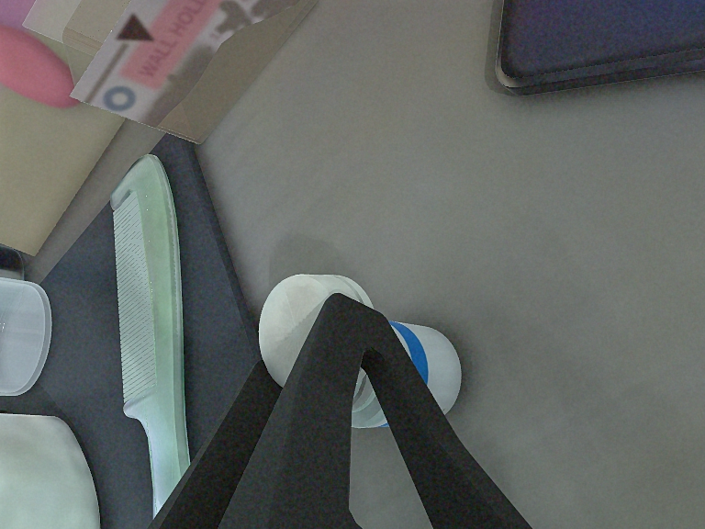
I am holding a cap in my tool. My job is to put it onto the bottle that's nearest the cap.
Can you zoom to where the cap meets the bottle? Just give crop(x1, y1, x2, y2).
crop(240, 190, 530, 480)
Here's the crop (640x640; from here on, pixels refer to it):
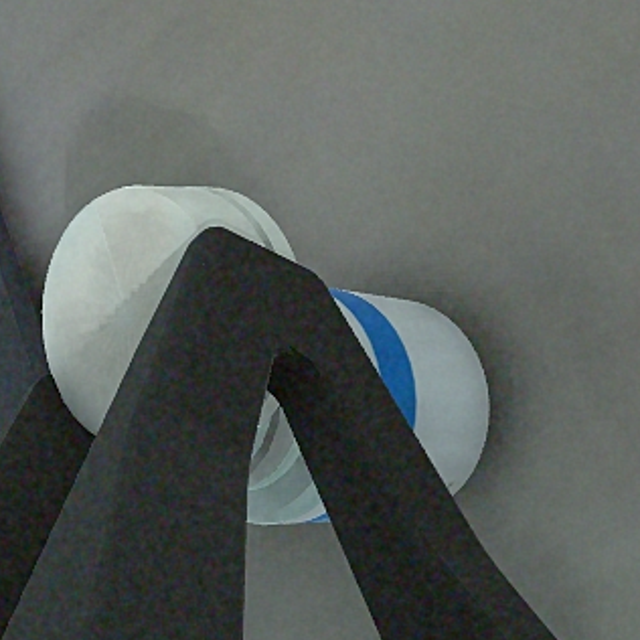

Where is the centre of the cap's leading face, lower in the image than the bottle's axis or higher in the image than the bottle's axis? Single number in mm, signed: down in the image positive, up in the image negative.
-9

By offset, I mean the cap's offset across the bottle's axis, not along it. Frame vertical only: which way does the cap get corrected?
Toward the bottom

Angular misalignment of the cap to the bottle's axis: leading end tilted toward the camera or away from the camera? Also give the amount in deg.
0°

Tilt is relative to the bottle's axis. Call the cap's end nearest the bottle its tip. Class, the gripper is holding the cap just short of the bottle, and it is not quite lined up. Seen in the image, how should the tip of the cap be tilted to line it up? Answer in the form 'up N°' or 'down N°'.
down 6°

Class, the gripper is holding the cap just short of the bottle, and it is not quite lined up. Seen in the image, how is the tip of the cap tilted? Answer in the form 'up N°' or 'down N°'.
up 6°

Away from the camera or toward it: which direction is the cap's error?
Toward the camera.

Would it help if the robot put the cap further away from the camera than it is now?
Yes

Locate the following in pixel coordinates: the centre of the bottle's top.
[209, 397]

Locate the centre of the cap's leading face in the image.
[206, 314]

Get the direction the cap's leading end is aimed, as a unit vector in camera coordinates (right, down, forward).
[0.65, 0.06, 0.76]

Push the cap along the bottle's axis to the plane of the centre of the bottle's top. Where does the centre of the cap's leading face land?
[260, 321]

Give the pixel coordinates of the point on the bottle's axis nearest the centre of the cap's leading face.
[154, 394]
